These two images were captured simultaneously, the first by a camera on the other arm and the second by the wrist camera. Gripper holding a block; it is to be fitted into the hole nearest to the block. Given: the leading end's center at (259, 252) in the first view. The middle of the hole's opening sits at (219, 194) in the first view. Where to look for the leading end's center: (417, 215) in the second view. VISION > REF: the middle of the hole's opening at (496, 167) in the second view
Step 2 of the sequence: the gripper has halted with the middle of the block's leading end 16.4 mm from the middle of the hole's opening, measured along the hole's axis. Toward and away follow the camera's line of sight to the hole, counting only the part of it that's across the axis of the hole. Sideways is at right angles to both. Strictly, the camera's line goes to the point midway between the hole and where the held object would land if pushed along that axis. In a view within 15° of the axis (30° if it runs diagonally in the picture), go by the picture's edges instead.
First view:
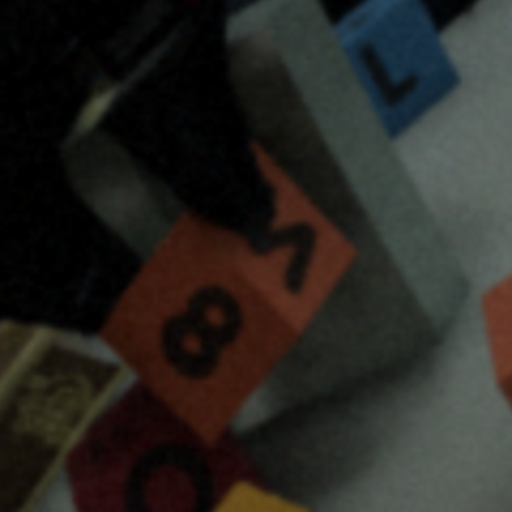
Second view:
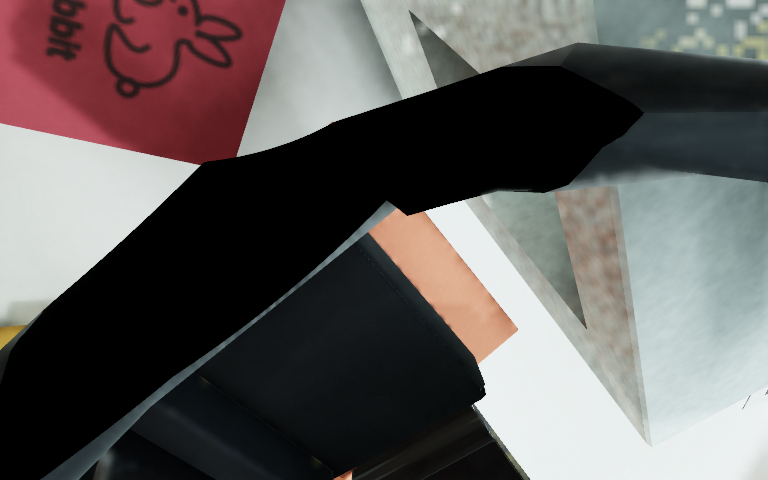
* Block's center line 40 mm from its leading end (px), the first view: (208, 317)
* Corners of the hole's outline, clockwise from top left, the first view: (129, 160), (236, 97), (312, 229), (205, 283)
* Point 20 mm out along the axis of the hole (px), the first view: (190, 234)
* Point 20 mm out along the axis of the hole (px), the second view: (404, 217)
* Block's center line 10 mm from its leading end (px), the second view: (385, 243)
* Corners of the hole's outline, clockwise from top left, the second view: (407, 8), (538, 126), (587, 330), (474, 188)
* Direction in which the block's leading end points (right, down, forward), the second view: [0.76, -0.65, -0.01]
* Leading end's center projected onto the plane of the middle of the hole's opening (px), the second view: (479, 181)
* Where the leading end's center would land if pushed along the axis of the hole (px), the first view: (281, 218)

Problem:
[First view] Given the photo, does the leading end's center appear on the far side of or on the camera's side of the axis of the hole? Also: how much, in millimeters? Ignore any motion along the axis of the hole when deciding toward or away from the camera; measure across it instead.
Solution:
Camera's side, 9 mm

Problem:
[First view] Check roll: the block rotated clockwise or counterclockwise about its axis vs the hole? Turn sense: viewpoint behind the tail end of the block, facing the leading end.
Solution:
Counterclockwise

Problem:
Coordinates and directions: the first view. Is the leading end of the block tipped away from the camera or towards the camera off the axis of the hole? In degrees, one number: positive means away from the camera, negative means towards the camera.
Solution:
11

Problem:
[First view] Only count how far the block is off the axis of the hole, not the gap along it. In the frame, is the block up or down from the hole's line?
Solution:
It's down from the line in the frame.

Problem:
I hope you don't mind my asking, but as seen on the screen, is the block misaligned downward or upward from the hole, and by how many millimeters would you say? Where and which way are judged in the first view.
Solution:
Downward, 22 mm

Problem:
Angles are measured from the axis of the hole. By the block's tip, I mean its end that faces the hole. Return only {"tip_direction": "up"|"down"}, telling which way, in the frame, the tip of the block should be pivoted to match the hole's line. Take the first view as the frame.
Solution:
{"tip_direction": "up"}

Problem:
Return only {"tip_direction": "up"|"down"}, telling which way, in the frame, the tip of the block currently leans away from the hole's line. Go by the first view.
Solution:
{"tip_direction": "down"}
